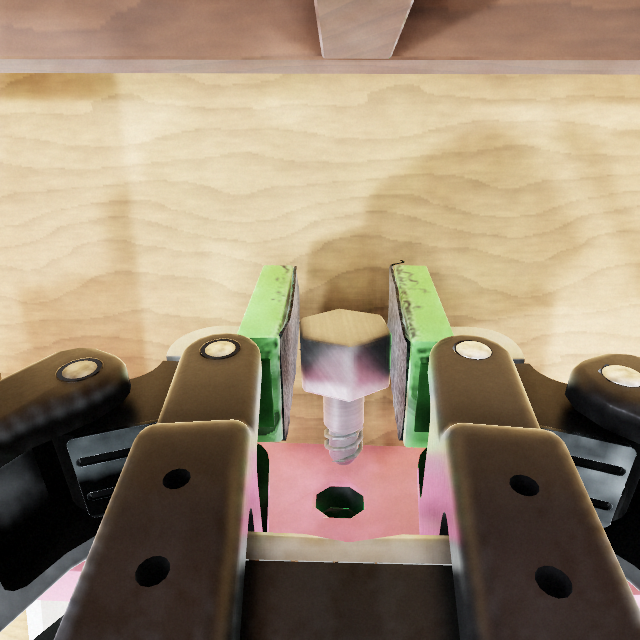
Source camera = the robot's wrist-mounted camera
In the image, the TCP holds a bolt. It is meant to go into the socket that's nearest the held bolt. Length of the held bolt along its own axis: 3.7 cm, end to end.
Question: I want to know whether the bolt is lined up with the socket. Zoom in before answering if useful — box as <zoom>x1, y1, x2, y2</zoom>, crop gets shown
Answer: <zoom>200, 300, 470, 570</zoom>
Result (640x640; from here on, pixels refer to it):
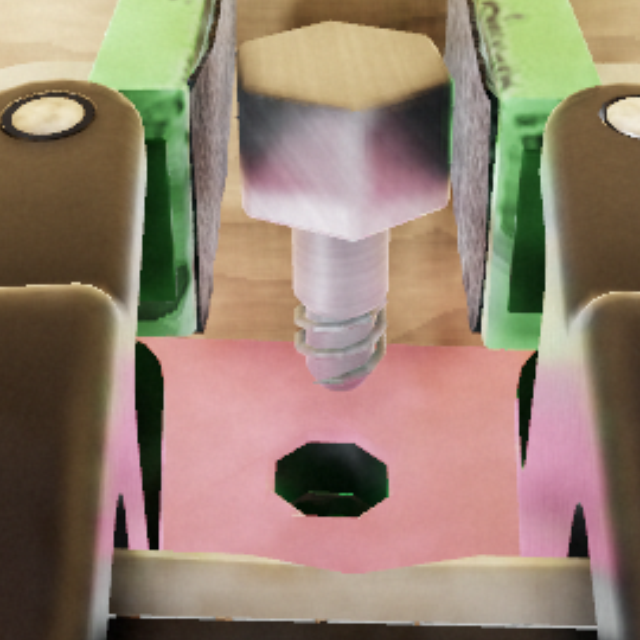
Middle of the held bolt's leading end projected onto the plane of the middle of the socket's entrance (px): (339, 411)
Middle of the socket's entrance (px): (331, 471)

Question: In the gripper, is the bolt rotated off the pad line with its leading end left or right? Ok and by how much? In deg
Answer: 0°
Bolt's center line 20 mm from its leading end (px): (340, 214)
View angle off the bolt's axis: 53°
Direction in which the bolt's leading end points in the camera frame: [0.01, 0.93, 0.36]
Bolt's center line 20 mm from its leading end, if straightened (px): (345, 208)
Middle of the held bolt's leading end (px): (340, 377)

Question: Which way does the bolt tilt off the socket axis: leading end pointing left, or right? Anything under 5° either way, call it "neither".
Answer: neither

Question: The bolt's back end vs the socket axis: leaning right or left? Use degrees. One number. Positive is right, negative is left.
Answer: -1

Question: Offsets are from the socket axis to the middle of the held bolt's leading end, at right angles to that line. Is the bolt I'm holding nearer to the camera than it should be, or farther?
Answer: It's farther than it should be.

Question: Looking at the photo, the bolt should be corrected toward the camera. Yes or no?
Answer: Yes

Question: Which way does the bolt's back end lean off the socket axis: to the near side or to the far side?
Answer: Near side
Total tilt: 4°
